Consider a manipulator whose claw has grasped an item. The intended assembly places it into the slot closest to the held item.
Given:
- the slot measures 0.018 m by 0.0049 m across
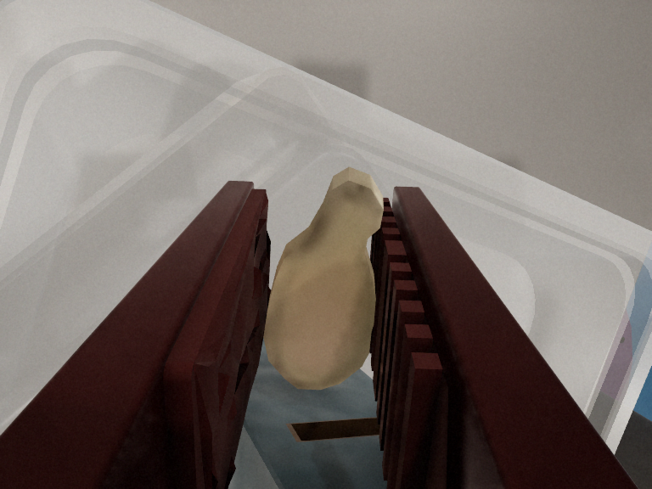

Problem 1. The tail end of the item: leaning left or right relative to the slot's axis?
right

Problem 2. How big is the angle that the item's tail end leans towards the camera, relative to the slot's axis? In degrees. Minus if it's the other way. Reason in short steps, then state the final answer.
If it were straight, the item would be seen about 67° from end-on
It's seen about 43° from end-on
Its tail end leans 67 - 43 = 24° closer to the camera, so its leading end points farther from the camera
So: +24

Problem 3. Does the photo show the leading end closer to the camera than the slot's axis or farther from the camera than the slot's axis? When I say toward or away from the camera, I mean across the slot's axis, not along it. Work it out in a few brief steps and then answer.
Leading end at (312, 383), slot at (348, 428)
Gap along the axis ≈ 6.3 mm
Pushed straight in, it lands at (304, 421)
Its miss has a component of 2.7 px closer to the camera
Scale that way ≈ 3.13 px/mm
Offset = 2.7 / 3.13 = 0.9 mm
So: closer

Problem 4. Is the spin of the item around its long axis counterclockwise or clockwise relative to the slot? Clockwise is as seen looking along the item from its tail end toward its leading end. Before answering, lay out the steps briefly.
Across its leading end, its midline runs from (286, 381) to (336, 384)
Matched to the slot, that would run from (288, 387) to (334, 378)
So it's rolled about 18° clockwise
So: clockwise

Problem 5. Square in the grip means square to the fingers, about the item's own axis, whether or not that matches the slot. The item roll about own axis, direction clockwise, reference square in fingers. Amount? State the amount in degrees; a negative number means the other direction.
-5

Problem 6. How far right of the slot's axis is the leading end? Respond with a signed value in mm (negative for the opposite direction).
-6.7

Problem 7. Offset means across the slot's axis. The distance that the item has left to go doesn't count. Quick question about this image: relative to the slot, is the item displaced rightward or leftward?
It's displaced leftward.
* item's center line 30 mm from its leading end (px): (346, 210)
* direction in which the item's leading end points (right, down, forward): [-0.15, 0.84, 0.52]
